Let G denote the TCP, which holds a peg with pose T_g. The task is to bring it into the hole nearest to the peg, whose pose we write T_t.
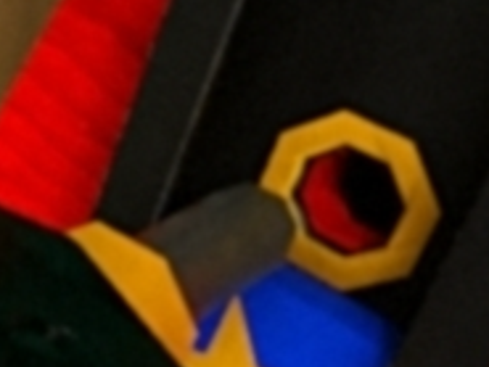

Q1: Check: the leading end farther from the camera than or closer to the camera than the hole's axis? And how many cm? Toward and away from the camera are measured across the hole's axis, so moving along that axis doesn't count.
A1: 0.4 cm farther

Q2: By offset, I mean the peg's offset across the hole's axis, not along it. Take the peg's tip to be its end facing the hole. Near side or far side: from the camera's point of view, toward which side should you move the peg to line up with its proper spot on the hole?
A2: Near side

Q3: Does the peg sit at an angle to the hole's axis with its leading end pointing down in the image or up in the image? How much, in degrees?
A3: 8 degrees up

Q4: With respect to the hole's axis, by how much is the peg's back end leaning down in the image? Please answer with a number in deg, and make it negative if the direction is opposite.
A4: 8

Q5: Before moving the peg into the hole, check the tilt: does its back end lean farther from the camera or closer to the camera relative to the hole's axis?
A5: closer

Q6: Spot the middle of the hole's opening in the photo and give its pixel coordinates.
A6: (343, 201)

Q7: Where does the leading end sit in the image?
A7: (261, 220)

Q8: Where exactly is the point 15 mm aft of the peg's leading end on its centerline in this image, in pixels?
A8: (190, 263)

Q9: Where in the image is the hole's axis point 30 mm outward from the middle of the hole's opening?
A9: (180, 250)

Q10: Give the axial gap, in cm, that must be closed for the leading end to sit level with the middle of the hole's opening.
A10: 1.0 cm

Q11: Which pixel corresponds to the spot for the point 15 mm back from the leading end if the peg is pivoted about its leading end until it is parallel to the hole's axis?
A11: (178, 244)

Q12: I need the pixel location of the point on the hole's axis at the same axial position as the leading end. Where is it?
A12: (296, 215)

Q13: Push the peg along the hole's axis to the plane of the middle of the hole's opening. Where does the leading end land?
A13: (308, 206)
